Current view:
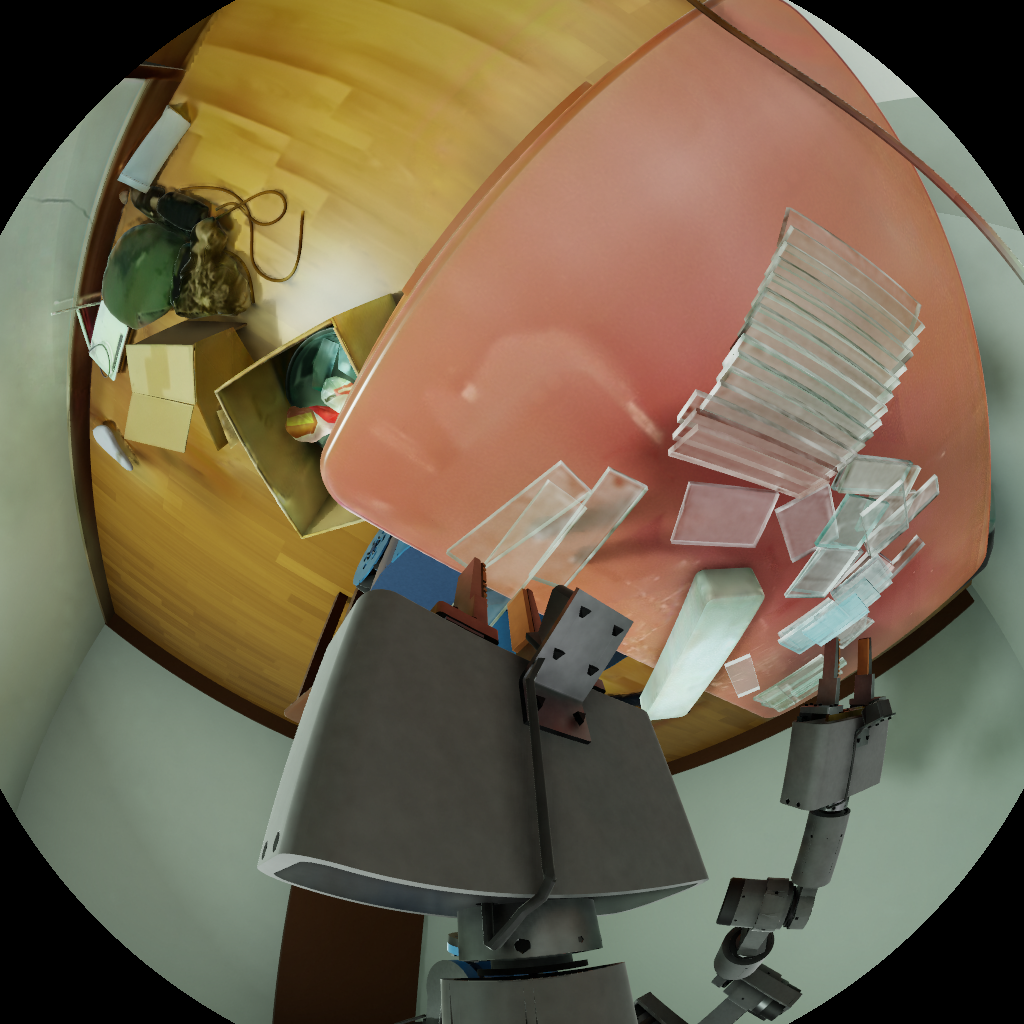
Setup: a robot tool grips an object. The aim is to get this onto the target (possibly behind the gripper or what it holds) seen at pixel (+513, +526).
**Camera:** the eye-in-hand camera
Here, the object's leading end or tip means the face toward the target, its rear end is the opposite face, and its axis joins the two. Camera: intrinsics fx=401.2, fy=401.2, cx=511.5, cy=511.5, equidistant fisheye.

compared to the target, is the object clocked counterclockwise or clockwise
counterclockwise

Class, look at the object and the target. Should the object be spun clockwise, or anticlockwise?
clockwise

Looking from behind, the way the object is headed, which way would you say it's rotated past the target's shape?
Counterclockwise.

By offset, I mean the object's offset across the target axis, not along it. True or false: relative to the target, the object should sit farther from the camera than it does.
False

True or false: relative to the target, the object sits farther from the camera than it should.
True

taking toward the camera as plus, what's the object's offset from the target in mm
-8 mm

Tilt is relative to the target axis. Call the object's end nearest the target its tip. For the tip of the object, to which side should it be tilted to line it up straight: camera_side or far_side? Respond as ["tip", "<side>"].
["tip", "camera_side"]

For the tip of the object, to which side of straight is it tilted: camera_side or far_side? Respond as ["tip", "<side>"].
["tip", "far_side"]

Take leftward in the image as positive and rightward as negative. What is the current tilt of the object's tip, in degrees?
11°
